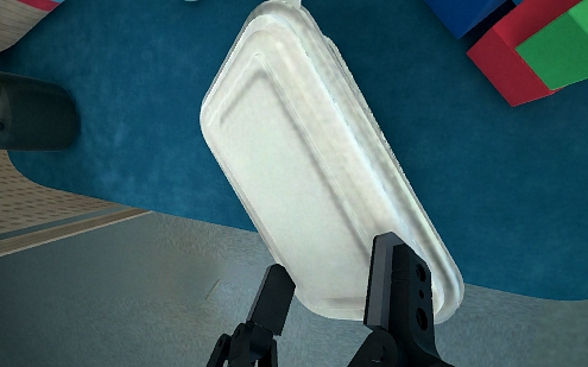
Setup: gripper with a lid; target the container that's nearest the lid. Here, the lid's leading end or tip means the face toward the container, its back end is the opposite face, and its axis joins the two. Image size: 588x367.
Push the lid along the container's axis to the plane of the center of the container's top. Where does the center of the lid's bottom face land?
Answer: (313, 183)
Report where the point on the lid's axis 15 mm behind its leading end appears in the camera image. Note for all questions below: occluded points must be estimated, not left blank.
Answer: (290, 197)
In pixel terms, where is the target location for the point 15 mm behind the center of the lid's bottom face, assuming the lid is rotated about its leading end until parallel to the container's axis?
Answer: (298, 192)
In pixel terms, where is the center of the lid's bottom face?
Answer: (304, 189)
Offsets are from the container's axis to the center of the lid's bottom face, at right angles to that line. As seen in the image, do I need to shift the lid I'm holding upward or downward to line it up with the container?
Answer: upward
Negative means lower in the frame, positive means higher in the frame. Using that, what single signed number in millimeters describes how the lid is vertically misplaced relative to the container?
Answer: -9 mm
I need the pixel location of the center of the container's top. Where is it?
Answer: (313, 171)
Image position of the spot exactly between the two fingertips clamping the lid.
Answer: (328, 255)
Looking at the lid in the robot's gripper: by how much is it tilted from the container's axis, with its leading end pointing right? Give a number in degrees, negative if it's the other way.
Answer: 22
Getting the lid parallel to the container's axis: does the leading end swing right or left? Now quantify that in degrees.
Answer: 22° left
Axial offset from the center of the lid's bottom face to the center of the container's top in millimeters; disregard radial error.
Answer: Unclear from nearly end-on: roughly 12 to 31 mm. A look from the side would help.
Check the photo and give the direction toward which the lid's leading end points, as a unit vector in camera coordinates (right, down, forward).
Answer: [0.62, -0.36, 0.70]
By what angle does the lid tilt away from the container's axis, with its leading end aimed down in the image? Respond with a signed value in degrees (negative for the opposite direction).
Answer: -14
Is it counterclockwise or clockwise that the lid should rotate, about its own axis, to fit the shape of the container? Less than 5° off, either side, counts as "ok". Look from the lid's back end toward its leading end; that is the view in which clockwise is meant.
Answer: ok
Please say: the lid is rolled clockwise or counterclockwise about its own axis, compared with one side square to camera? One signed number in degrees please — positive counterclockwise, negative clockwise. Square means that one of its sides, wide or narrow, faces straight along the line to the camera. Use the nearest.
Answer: -3
